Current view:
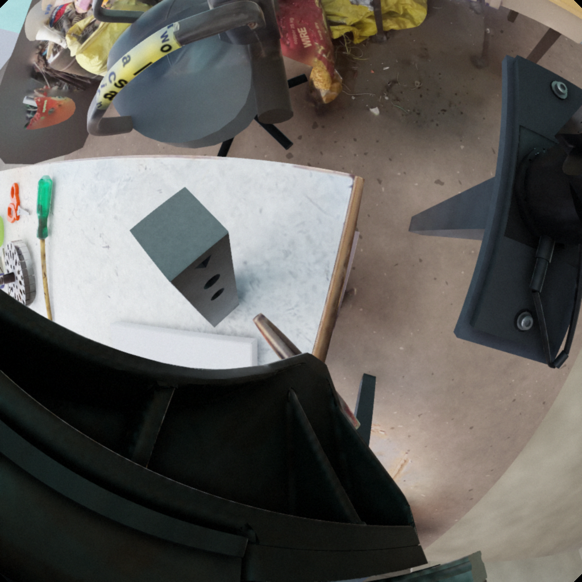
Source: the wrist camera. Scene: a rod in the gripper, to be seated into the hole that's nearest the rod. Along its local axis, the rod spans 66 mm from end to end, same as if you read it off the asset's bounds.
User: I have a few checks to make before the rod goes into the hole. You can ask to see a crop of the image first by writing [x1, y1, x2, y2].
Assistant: [180, 230, 330, 380]
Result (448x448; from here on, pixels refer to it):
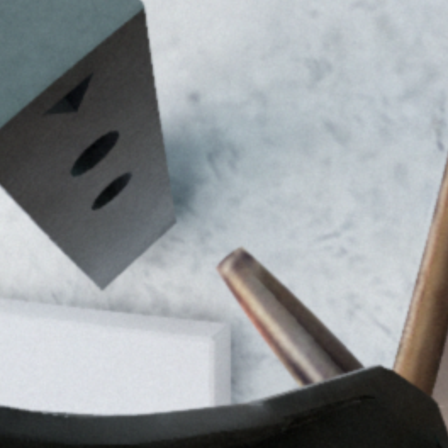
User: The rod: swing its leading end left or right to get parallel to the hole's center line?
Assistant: left
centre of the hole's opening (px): (95, 153)
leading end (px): (229, 258)
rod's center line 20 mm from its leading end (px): (319, 362)
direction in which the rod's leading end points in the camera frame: [-0.66, -0.73, 0.17]
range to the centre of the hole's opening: 12.9 cm
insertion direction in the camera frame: [-0.70, -0.71, 0.08]
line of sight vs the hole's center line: 73°
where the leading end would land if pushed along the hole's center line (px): (112, 133)
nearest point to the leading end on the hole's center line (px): (210, 277)
